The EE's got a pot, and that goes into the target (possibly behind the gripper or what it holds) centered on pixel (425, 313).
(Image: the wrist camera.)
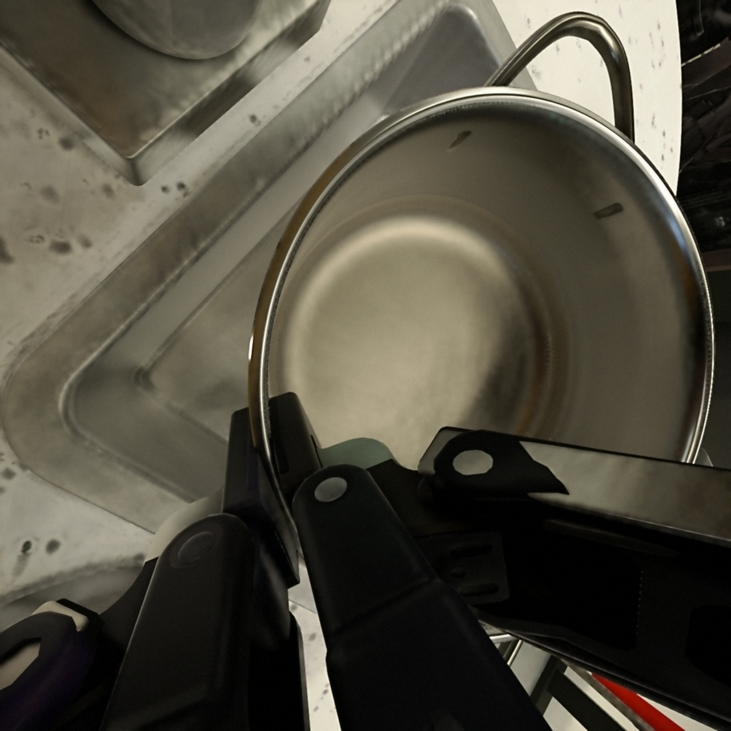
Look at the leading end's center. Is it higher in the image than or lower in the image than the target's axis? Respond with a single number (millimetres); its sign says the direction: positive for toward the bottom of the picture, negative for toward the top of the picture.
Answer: 21
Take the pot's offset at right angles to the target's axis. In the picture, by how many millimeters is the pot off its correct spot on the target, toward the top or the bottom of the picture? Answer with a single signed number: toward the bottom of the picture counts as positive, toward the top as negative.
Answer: +21 mm
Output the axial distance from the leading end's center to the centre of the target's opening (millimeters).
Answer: 14
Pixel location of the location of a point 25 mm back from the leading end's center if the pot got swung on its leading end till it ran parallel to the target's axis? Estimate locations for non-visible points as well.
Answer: (462, 369)
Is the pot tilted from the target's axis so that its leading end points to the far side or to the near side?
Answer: Far side
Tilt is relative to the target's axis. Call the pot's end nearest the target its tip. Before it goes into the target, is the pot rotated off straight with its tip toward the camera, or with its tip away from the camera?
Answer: It's rotated with its tip away from the camera.
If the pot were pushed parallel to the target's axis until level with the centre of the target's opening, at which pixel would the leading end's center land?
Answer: (400, 360)
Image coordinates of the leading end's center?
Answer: (419, 363)
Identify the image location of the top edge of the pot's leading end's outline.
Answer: (424, 228)
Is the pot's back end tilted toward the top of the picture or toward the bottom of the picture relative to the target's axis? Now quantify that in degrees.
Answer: 1° up
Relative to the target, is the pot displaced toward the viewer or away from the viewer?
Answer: Toward the viewer
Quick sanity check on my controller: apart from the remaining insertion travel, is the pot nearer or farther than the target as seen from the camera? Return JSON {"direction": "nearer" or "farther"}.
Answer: {"direction": "nearer"}
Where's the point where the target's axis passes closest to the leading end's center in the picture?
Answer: (446, 311)
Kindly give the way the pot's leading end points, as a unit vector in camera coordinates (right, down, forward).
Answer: [-0.30, -0.07, 0.95]
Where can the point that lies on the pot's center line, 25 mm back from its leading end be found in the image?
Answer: (452, 367)
